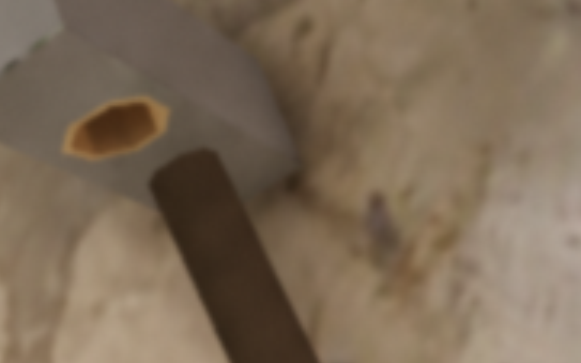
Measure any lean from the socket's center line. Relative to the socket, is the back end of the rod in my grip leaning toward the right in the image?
Yes
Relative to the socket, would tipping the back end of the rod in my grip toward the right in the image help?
No
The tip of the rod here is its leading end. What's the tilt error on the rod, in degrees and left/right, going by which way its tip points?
5° left
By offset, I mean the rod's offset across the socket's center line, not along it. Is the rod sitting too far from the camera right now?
No
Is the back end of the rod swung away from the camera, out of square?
Yes
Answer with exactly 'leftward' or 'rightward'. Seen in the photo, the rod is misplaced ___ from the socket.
rightward
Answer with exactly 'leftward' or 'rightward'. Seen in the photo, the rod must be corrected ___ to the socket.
leftward
